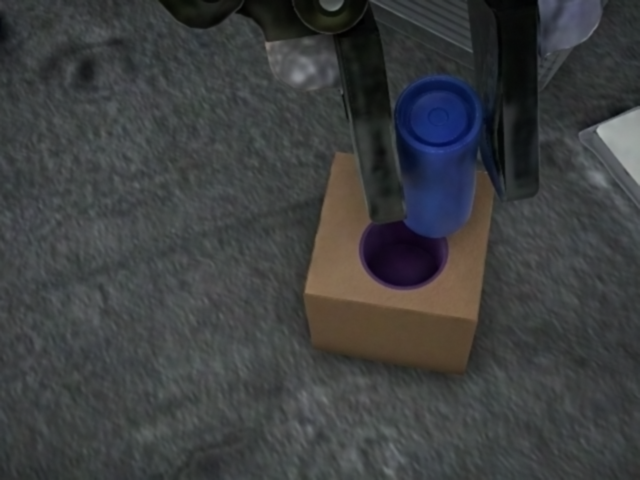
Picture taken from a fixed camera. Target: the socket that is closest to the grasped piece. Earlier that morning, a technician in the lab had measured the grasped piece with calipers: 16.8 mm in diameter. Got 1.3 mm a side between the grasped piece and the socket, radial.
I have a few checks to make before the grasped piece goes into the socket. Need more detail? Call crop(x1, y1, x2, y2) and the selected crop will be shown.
crop(290, 20, 610, 340)
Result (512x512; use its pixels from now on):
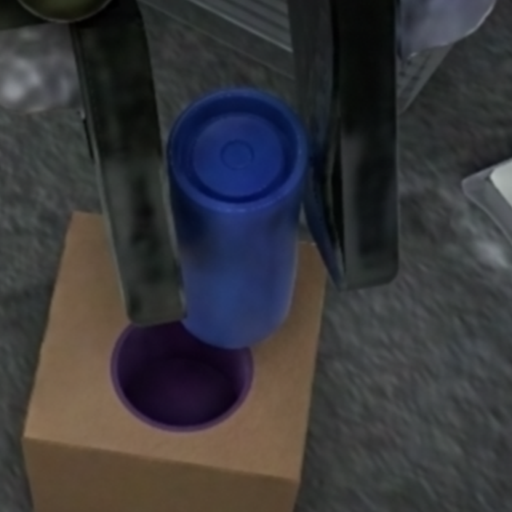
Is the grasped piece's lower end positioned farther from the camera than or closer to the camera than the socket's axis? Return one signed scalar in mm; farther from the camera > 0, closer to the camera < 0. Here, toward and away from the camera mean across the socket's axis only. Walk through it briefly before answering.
Bottom at (232,293), socket at (181,366)
Gap along the axis ≈ 14.1 mm
Pushed straight in, it lands at (227,339)
Its miss has a component of 31.1 px farther from the camera
Scale that way ≈ 5.98 px/mm
Offset = 31.1 / 5.98 = 5.2 mm
Answer: 5.2
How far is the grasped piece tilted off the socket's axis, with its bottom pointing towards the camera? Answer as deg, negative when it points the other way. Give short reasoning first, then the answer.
If it were straight, the grasped piece would be seen about 29° from end-on
It's seen about 21° from end-on
Its rear end leans 29 - 21 = 8° closer to the camera, so its bottom points farther from the camera
Answer: -8
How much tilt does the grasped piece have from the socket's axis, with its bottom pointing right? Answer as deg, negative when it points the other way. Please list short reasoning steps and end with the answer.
Bottom at (232,293)
30 mm back along its center line: (235,203)
If it were straight, that would be at (244,175)
The difference has a component of 7.2 px left
At about 8.22 px/mm, that's 7.2 / 8.22 = 0.9 mm
Its rear end leans asin(0.9 / 30) = 2° that way, so its bottom points right
Answer: 2
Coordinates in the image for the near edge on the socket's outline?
(176,426)
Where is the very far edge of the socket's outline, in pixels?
(186,309)
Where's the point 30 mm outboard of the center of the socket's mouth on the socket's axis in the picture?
(186,265)
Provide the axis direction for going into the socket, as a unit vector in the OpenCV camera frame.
[0.06, 0.45, 0.89]
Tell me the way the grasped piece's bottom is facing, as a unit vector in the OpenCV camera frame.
[0.10, 0.33, 0.94]
